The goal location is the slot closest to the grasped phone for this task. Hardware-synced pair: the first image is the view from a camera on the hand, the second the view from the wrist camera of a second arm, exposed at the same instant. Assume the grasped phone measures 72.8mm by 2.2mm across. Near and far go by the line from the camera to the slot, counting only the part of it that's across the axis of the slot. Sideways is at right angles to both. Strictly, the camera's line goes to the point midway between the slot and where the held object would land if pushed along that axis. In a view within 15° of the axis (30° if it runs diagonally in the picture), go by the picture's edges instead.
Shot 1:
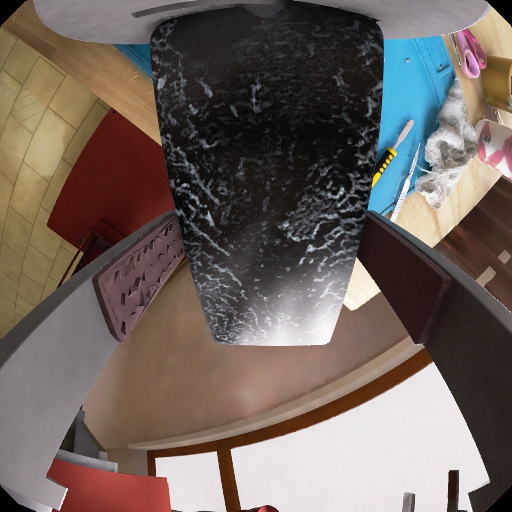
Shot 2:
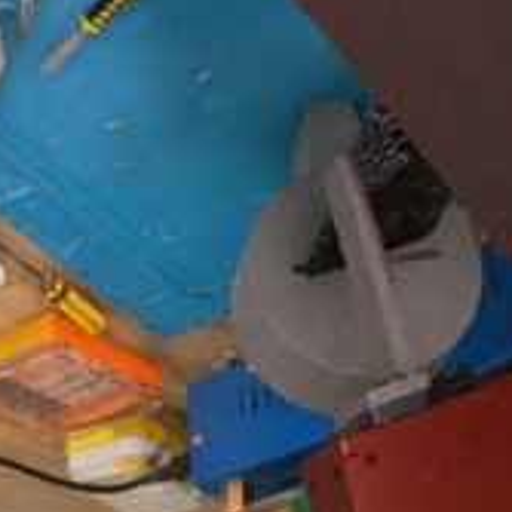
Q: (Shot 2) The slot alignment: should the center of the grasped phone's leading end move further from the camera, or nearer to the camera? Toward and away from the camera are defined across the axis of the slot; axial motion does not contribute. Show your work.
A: Shot 2: leading end at [367, 257], slot at [368, 262]
Shot 1: leading end at [264, 6], slot at [265, 1]
Let g be the gap along the axis, d the offset away from shot 2's camera, and s the offset to the right in shot 2
s ≈ -1.3 mm
In shot 2 it looks 1.9 mm out along the axis: 0.6 g + 0.8 d = 1.9
In shot 1 it looks 1.8 mm out along the axis: 0.92 g + 0.27 d - 0.29 s = 1.8
Solving: g = 1.1 mm, d = 1.6 mm
Answer: nearer
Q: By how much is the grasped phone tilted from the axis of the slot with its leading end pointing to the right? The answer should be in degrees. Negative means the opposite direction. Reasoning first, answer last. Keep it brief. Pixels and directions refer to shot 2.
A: Leading end at [367, 257]
50 mm back along its center line: [397, 193]
If it were straight, that would be at [397, 192]
The difference has a component of 1.1 px to the right
At about 2.16 px/mm, that's 1.1 / 2.16 = 0.5 mm
Its back end leans asin(0.5 / 50) = 1° that way, so its leading end points to the left
Answer: -1
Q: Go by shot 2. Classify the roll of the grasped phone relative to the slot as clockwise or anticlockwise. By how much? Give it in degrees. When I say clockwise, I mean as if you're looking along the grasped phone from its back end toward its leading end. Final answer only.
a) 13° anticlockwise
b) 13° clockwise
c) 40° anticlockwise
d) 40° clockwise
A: a
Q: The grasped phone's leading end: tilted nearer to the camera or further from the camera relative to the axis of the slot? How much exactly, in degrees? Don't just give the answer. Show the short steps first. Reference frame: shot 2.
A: If it were straight, the grasped phone would be seen about 37° from end-on
It's seen about 36° from end-on
Its back end leans 37 - 36 = 1° nearer to the camera, so its leading end points further from the camera
Answer: 1° further
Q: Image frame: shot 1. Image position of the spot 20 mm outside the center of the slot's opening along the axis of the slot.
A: [267, 58]
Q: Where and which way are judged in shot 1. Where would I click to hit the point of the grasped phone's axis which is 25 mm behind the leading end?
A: [268, 77]
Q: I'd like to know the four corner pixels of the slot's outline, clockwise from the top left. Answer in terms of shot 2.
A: [291, 264], [438, 248], [441, 257], [293, 274]
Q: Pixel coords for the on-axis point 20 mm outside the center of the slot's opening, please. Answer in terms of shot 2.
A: [379, 237]
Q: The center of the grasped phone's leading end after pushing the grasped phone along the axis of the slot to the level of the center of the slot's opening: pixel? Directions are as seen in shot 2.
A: [366, 258]
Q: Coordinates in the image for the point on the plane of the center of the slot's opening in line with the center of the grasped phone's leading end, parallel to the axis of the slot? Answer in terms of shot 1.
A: [264, 3]
